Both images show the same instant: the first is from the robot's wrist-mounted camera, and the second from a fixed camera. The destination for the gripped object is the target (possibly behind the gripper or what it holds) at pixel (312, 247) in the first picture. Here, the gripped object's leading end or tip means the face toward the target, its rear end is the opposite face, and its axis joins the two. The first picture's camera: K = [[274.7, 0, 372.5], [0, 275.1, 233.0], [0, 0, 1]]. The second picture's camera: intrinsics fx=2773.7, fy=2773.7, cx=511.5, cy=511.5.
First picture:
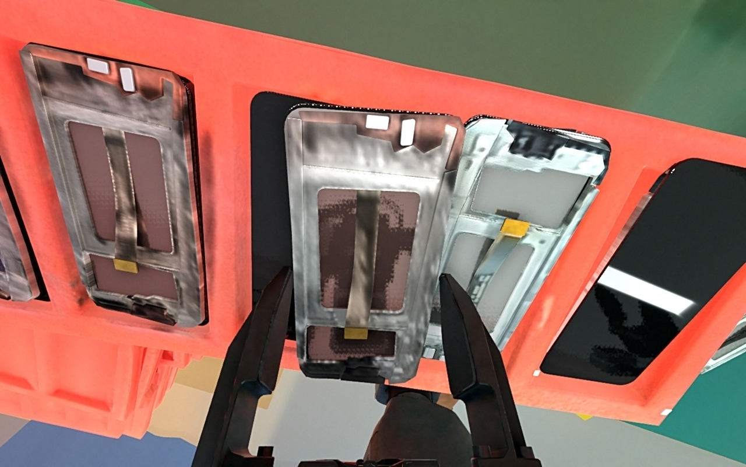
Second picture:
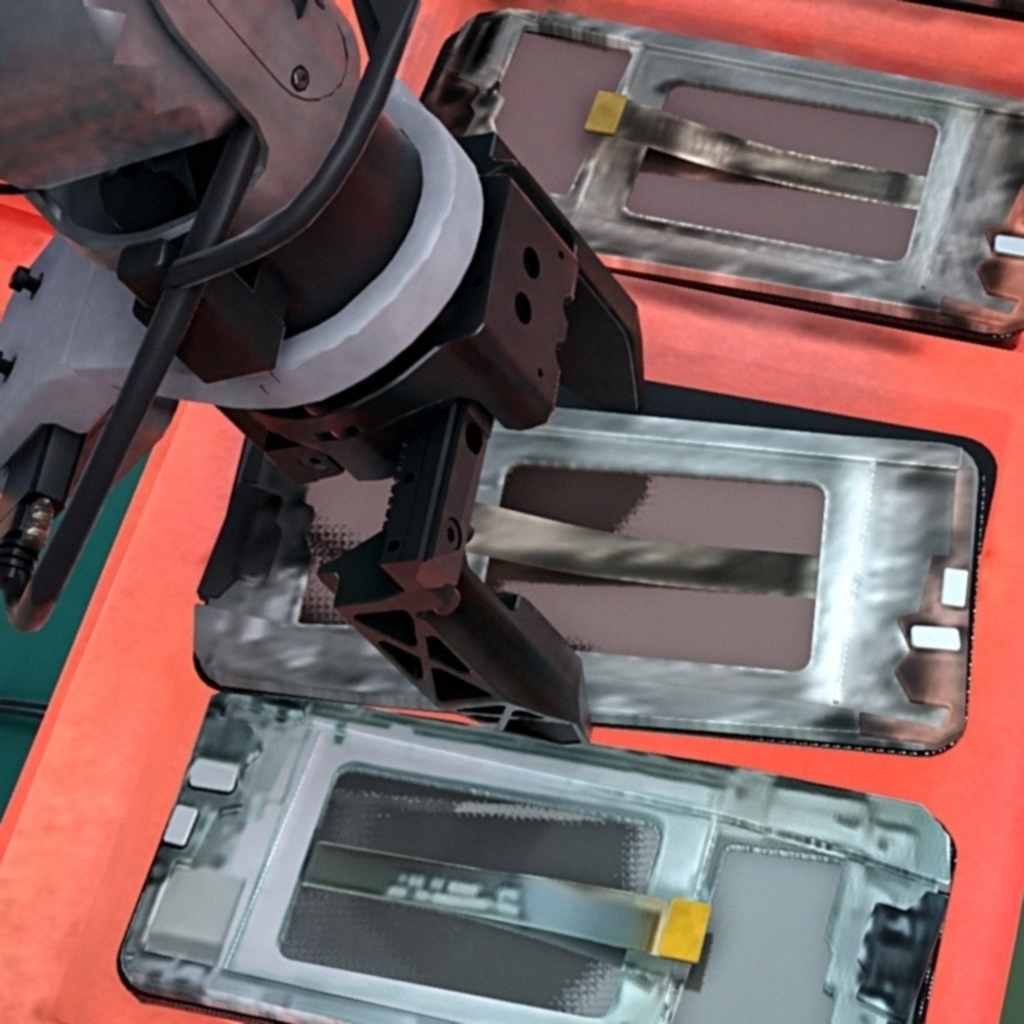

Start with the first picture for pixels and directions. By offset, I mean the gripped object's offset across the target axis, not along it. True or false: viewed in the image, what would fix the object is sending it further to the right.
False
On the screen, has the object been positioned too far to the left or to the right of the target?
It has been positioned too far to the right.
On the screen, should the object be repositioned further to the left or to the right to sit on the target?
It should be repositioned further to the left.
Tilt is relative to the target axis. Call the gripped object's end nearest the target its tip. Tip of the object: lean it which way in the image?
Right
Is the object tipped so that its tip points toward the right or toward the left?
Its tip points toward the left.
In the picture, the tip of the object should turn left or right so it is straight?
right
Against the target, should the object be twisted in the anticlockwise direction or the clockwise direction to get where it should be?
clockwise
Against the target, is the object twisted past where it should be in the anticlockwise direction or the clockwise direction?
anticlockwise
